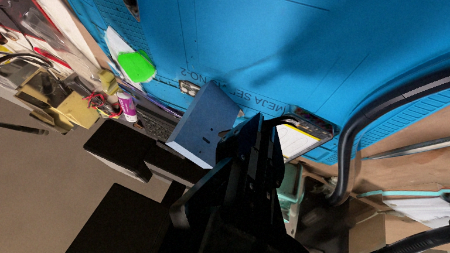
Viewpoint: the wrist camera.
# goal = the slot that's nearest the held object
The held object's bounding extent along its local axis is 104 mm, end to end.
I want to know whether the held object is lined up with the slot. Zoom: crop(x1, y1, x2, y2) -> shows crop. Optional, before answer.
crop(160, 80, 260, 180)
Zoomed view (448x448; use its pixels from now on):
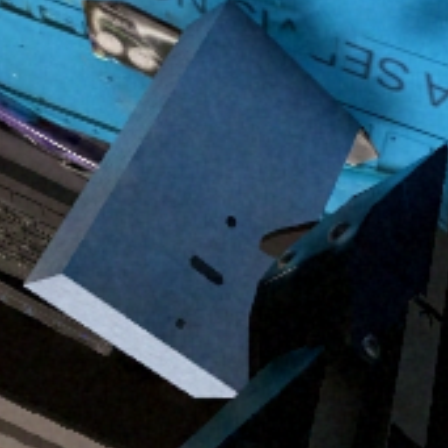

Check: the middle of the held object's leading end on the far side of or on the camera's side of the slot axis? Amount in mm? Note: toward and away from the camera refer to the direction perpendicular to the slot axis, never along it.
far side, 3 mm

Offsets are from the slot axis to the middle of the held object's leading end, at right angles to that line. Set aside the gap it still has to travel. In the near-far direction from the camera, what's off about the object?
It's too far from the camera.

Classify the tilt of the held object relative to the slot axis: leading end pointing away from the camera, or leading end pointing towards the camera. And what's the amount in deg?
away, 4.9°

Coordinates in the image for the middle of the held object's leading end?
(265, 249)

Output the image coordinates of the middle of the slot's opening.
(206, 270)

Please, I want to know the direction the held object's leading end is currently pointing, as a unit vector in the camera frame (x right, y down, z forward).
[-0.56, 0.17, 0.81]

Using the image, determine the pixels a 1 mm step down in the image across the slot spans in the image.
3.4

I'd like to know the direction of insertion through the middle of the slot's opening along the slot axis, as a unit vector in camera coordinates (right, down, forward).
[-0.62, 0.18, 0.76]

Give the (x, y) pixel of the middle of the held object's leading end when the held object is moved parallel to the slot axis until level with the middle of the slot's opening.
(212, 261)

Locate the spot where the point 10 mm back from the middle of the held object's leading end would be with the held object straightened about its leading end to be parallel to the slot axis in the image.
(288, 244)
